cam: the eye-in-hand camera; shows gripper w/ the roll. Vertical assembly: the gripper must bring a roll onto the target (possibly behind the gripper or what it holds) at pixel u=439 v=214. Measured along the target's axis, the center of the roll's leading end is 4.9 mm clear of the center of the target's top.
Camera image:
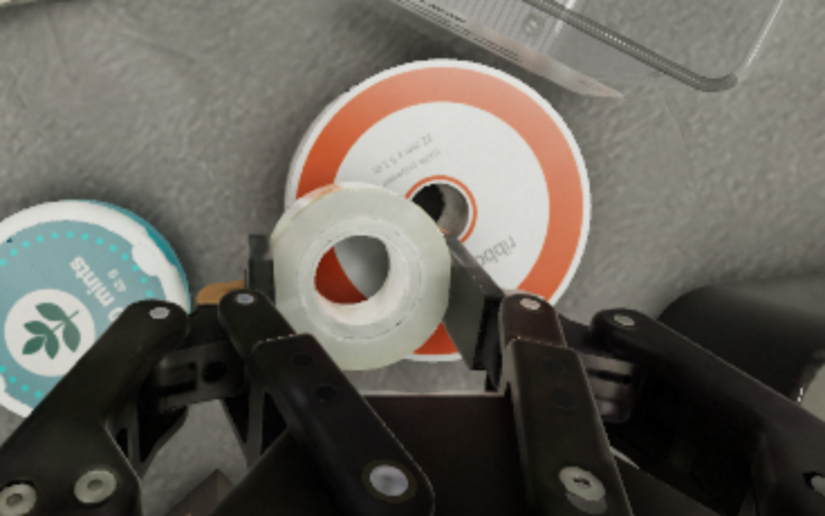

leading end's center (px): (354,262)
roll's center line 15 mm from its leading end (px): (363,274)
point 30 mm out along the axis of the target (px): (475,229)
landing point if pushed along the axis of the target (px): (351,258)
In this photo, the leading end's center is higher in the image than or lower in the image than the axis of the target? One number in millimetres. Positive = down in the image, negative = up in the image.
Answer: 14.4
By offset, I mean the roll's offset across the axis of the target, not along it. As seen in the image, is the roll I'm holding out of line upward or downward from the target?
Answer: downward
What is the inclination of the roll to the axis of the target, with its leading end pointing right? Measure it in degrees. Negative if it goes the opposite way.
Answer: 0
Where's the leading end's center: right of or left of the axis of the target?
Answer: left
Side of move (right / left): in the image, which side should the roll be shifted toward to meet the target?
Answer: Right
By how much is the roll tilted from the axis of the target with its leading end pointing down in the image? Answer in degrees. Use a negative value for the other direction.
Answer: -1
